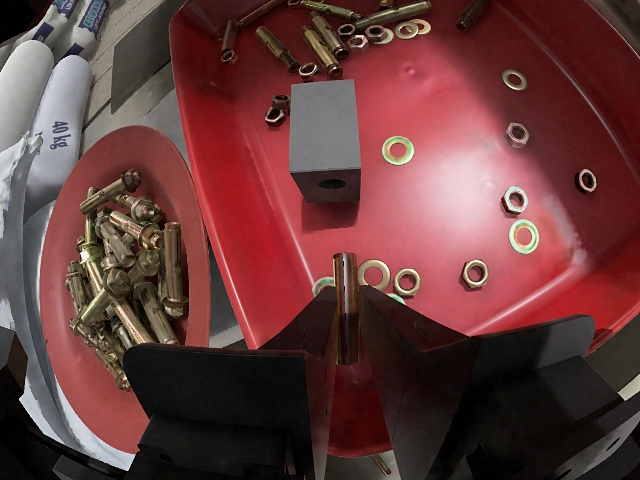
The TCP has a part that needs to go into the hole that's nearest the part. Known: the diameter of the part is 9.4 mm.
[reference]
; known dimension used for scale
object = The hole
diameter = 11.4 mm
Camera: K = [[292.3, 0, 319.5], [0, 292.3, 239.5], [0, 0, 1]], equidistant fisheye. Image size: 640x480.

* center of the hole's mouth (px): (332, 184)
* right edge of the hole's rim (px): (346, 183)
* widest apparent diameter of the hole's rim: 28 px
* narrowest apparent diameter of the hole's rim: 10 px
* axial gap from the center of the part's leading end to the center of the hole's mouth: 28.4 mm
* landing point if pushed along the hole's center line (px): (342, 187)
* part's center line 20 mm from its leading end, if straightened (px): (345, 305)
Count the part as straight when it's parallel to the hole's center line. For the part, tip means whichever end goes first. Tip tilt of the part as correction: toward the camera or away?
As correction, the tip should be tilted 7° toward the camera.
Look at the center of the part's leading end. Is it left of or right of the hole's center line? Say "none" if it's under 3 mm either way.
right
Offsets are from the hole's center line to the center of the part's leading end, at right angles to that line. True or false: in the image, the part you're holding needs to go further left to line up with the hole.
True
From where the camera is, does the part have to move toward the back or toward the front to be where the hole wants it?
front
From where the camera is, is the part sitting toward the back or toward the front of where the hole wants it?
back
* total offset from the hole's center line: 5.4 mm
